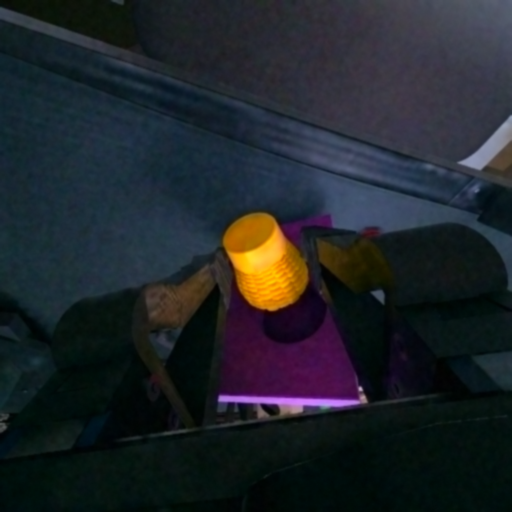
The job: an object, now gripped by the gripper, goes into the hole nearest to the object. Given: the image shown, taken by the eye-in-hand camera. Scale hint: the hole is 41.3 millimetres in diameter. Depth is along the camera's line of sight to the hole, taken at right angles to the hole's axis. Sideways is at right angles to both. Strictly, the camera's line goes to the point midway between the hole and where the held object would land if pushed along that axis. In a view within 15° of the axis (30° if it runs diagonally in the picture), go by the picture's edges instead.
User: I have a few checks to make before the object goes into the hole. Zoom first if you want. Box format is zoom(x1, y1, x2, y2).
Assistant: zoom(190, 230, 390, 430)
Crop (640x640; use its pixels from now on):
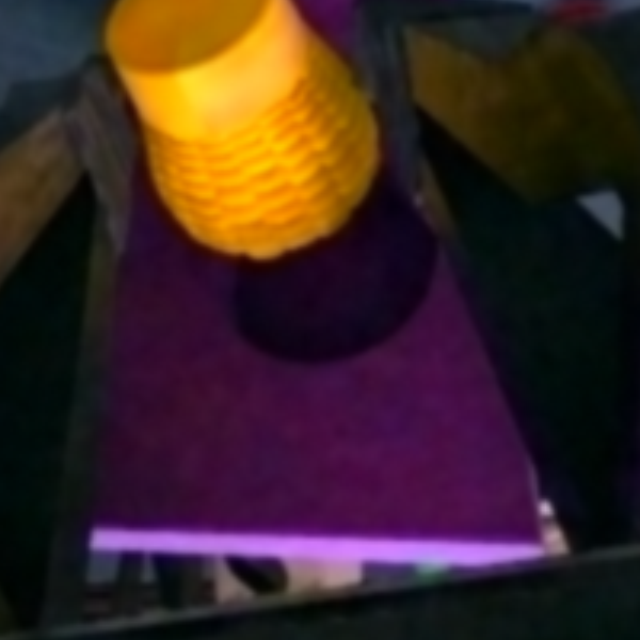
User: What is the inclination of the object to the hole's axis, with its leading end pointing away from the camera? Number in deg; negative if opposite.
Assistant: -1
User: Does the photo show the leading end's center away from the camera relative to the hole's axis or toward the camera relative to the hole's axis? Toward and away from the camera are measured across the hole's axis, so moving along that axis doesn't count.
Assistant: Away
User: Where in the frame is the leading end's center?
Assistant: (272, 163)
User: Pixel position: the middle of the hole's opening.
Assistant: (318, 247)
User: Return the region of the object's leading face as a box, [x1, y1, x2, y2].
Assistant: [174, 81, 380, 259]
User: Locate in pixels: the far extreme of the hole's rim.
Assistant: (274, 167)
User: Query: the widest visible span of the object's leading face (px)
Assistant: 214
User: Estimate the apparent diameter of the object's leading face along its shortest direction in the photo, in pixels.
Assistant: 168
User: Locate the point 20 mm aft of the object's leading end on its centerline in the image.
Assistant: (234, 91)
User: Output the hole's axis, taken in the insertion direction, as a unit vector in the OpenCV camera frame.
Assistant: [0.36, 0.62, 0.69]
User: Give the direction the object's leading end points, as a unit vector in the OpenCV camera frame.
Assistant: [0.36, 0.64, 0.68]
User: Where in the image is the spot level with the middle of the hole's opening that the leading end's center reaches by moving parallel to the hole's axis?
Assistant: (295, 204)
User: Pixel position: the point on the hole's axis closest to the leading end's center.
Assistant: (296, 207)
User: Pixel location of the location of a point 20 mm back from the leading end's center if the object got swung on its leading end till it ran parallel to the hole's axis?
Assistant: (234, 93)
